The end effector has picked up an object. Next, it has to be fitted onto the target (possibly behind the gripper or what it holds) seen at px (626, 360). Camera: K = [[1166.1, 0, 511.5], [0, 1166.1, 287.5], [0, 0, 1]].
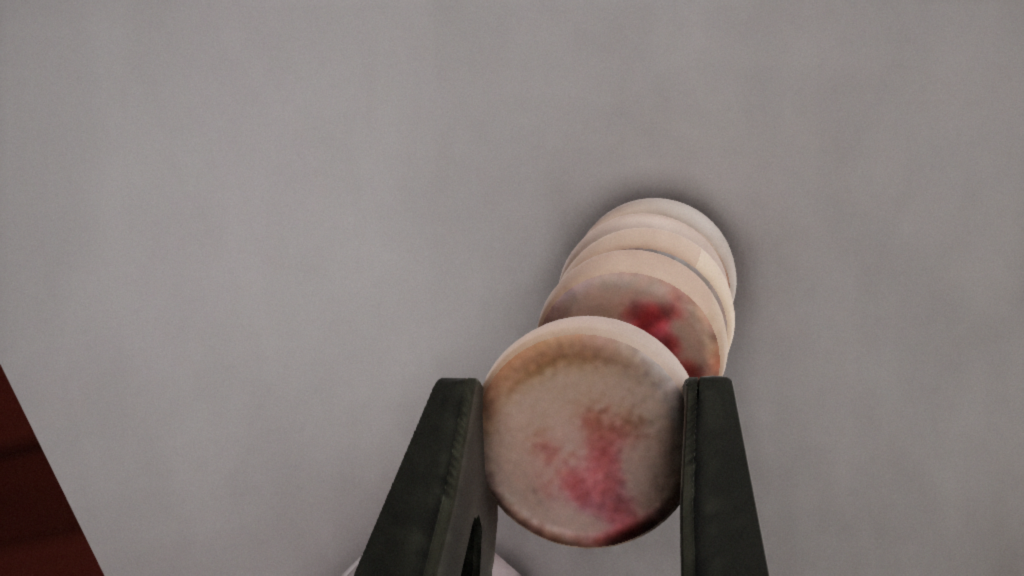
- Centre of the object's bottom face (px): (591, 418)
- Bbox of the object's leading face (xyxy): [486, 314, 699, 520]
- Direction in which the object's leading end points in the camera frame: [0.17, -0.17, 0.97]
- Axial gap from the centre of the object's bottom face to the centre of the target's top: 19.8 mm
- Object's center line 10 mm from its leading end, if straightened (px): (579, 458)
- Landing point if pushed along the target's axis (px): (612, 353)
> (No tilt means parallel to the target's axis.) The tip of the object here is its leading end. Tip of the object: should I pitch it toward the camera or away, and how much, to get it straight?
Toward, 11°
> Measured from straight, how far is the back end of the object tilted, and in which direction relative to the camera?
11°, toward the camera
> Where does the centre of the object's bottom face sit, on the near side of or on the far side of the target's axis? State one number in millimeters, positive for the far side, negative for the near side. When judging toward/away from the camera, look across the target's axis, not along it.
-0.4
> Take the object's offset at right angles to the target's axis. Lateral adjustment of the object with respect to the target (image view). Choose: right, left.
Right
